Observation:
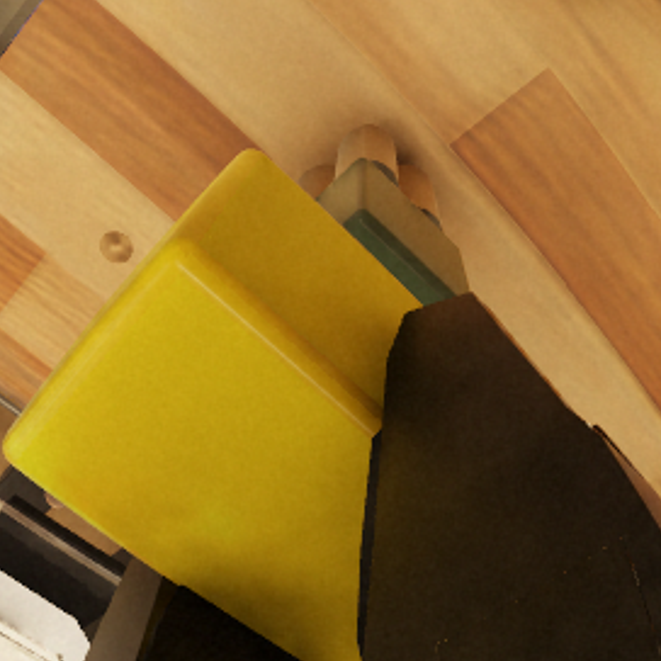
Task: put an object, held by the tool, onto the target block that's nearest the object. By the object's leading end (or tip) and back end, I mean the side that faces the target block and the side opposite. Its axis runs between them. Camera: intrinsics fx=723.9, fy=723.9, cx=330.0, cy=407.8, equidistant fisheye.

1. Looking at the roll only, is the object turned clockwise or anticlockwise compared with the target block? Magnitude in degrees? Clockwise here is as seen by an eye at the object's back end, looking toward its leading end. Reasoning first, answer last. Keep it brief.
Across its leading end, its midline runs from (169, 230) to (511, 533)
Matched to the target block, that would run from (169, 229) to (510, 534)
So it's rolled about 0°
=> 0°
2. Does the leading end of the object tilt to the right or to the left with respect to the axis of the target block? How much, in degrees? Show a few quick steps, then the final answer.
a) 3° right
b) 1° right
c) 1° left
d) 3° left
Leading end at (360, 399)
20 mm back along its center line: (348, 511)
If it were straight, that would be at (358, 519)
The difference has a component of 11.0 px to the left
At about 10.12 px/mm, that's 11.0 / 10.12 = 1.1 mm
Its back end leans asin(1.1 / 20) = 3° that way, so its leading end points to the right
=> a
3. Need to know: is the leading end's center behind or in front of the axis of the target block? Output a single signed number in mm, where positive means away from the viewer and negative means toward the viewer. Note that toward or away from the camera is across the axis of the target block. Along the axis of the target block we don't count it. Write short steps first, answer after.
Leading end at (360, 399), target block at (360, 323)
Gap along the axis ≈ 32.4 mm
Pushed straight on, it lands at (362, 276)
Its miss has a component of 47.2 px toward the viewer
Scale that way ≈ 5.42 px/mm
Offset = 47.2 / 5.42 = 8.7 mm
=> -8.7
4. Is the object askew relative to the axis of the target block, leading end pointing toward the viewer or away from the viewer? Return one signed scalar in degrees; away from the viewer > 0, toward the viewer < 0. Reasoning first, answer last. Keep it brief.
Leading end at (360, 399)
20 mm back along its center line: (348, 511)
If it were straight, that would be at (358, 519)
The difference has a component of 7.6 px toward the viewer
At about 7.01 px/mm, that's 7.6 / 7.01 = 1.1 mm
Its back end leans asin(1.1 / 20) = 3° that way, so its leading end points away from the viewer
=> 3
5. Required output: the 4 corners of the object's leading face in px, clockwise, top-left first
(254, 138), (596, 480), (433, 580), (99, 310)
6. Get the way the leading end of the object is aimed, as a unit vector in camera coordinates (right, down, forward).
[0.10, -0.56, 0.82]
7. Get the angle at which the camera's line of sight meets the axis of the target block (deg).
31
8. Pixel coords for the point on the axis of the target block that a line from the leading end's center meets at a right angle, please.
(357, 453)
